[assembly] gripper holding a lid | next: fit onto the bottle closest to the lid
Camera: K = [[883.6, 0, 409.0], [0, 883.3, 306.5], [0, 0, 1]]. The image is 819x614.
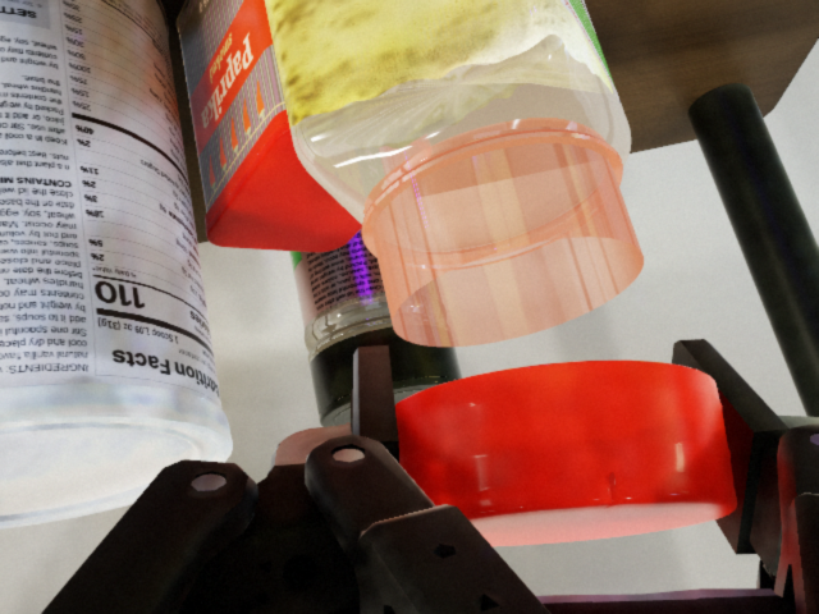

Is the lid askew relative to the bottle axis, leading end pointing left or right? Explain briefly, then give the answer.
Leading end at [547, 407]
20 mm back along its center line: [562, 528]
If it were straight, that would be at [580, 525]
The difference has a component of 18.6 px left
At about 6.22 px/mm, that's 18.6 / 6.22 = 3.0 mm
Its tail end leans asin(3.0 / 20) = 9° that way, so its leading end points right
=> Right
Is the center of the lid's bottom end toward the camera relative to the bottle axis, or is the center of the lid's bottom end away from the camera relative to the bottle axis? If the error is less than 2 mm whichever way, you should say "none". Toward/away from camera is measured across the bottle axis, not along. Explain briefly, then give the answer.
Leading end at [547, 407], bottle at [493, 213]
Gap along the axis ≈ 41.8 mm
Pushed straight on, it lands at [486, 194]
Its miss has a component of 19.7 px toward the camera
Scale that way ≈ 2.3 px/mm
Offset = 19.7 / 2.3 = 8.6 mm
=> Toward
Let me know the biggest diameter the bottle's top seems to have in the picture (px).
272 px
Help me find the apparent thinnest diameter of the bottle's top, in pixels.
116 px
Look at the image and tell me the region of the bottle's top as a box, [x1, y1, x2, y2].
[362, 136, 624, 272]
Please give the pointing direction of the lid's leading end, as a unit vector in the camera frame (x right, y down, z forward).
[-0.07, -0.94, 0.35]
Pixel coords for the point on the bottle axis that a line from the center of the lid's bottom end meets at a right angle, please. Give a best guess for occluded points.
[551, 417]
